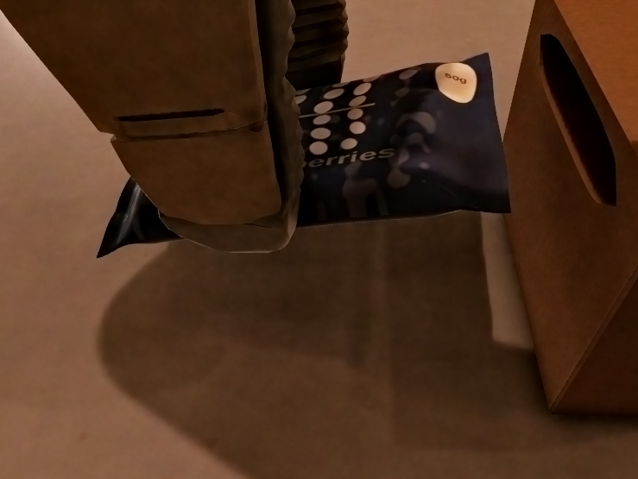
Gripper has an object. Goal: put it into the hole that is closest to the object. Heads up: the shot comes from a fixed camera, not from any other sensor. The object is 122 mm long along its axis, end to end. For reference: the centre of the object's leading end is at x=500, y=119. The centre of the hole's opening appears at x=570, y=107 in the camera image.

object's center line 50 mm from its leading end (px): x=319, y=145
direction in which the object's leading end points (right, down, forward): [0.94, -0.09, -0.33]
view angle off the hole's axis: 70°
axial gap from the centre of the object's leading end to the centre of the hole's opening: 15 mm
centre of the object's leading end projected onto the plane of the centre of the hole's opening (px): x=560, y=117
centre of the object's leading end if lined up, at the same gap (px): x=507, y=109
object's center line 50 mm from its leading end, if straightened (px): x=310, y=124

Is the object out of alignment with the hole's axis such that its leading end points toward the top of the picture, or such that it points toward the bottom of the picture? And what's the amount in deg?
up, 7°

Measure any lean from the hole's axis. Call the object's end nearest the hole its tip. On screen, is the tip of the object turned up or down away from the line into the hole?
up

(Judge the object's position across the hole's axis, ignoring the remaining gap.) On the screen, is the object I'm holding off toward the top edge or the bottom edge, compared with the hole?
bottom

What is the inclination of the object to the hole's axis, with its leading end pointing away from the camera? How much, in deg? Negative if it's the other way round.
-11

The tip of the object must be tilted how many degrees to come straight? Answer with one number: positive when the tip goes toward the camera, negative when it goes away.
-11°

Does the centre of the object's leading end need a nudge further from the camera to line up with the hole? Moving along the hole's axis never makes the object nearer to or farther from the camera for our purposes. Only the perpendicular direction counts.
no
